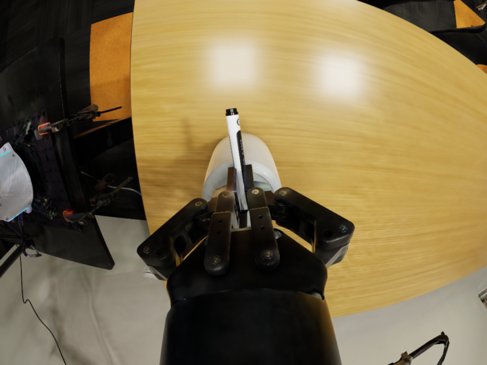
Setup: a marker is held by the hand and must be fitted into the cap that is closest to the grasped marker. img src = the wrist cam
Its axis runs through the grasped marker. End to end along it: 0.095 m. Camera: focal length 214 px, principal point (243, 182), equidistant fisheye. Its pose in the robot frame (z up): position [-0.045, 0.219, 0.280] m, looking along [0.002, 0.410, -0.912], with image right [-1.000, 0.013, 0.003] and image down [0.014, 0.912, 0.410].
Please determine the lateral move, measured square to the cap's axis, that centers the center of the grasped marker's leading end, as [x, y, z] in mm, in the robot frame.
[4.4, 0.1, -7.3]
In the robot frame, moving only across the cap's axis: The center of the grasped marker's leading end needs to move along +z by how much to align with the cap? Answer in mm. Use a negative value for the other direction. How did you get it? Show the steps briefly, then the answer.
Move right ≈ -4.4 mm, along [-1.00, 0.00, 0.00]
Move farther from the camera ≈ 7.3 mm, along [0.00, 0.01, -1.00]
z: -4.4 × 0.0 + 7.3 × -1.0 = -7.3 mm
=> -7.3
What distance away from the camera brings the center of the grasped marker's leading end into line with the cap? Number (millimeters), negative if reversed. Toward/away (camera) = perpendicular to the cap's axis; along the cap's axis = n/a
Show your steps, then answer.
Leading end at (246, 212), cap at (242, 212)
Gap along the axis ≈ 3.9 mm
Pushed straight in, it lands at (246, 216)
Its miss has a component of 4.0 px closer to the camera
Scale that way ≈ 0.55 px/mm
Offset = 4.0 / 0.55 = 7.3 mm
=> 7.3
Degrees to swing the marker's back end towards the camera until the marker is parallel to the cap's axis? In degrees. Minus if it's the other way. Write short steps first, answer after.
If it were straight, the marker would be seen about 58° from end-on
It's seen about 62° from end-on
Its back end leans 62 - 58 = 4° farther from the camera, so its leading end points closer to the camera
=> 4
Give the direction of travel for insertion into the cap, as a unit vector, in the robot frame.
[0.00, 1.00, 0.01]
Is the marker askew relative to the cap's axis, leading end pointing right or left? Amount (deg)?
7° right
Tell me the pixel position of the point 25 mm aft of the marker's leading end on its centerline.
(243, 188)
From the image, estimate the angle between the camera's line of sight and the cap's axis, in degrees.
58
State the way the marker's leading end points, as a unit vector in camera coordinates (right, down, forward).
[0.14, 0.93, 0.35]
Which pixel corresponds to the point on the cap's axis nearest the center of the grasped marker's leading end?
(242, 208)
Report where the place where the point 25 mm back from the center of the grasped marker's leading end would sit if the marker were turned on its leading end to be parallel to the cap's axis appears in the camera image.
(246, 188)
